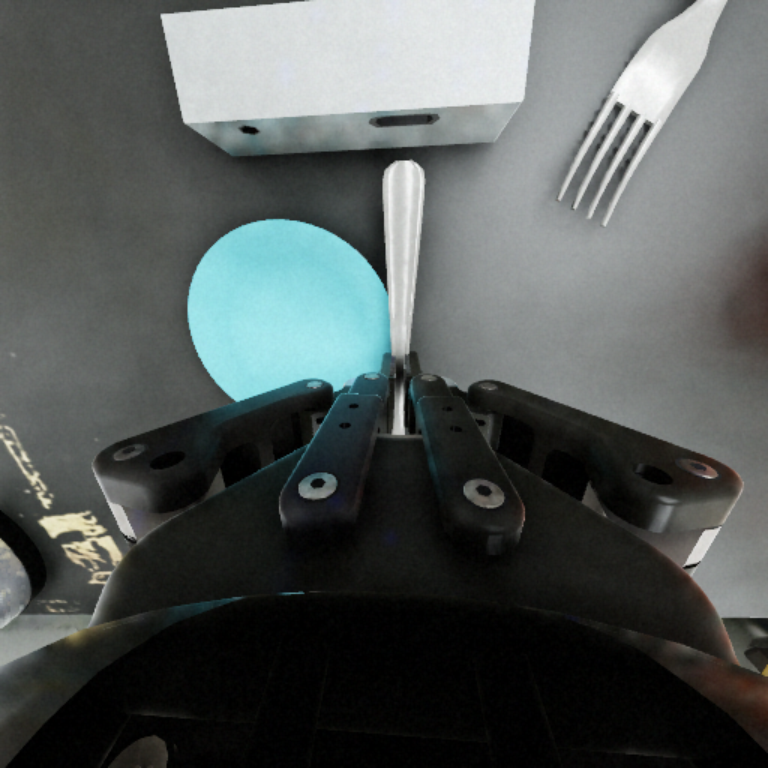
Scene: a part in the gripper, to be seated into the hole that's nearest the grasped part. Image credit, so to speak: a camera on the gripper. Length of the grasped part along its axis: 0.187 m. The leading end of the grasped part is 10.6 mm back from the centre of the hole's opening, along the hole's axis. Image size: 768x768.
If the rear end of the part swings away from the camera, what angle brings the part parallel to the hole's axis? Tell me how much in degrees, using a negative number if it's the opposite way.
-1
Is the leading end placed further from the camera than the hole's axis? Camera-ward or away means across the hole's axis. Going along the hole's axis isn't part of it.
yes
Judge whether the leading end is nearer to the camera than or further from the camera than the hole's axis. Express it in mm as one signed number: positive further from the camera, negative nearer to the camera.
3.3
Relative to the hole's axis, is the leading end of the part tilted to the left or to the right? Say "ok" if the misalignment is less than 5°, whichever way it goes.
ok
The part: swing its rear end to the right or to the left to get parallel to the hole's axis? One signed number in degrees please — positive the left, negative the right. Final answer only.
-1
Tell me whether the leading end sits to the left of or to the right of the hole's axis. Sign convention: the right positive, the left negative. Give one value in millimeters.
0.1
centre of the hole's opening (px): (403, 120)
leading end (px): (404, 160)
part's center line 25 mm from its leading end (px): (402, 235)
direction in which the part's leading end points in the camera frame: [0.00, -0.93, -0.38]
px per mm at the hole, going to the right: 2.9
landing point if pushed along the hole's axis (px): (404, 125)
